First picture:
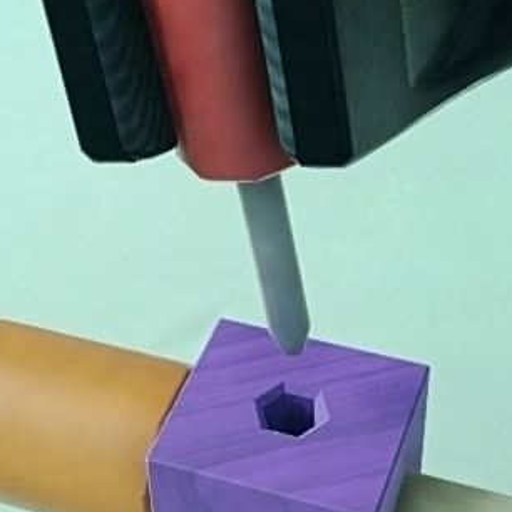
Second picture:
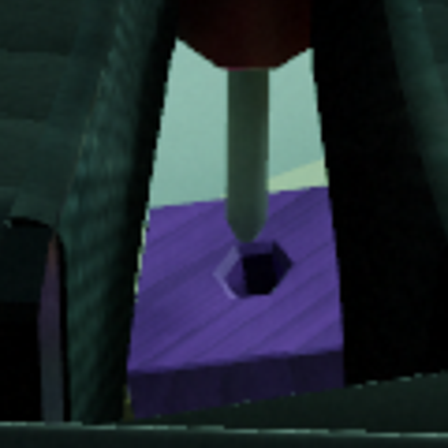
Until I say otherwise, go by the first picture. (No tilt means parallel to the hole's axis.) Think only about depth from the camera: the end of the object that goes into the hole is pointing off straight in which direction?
Toward the camera

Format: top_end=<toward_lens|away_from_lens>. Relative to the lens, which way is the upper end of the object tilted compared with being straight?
top_end=away_from_lens

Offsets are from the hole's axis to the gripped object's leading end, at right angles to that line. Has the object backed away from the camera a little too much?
Yes

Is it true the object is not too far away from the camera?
No

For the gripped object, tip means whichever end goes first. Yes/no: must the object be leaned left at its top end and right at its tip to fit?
no

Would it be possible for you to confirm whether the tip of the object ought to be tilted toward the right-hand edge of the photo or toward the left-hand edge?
It ought to be tilted toward the left-hand edge.

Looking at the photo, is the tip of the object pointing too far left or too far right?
It's pointing too far right.
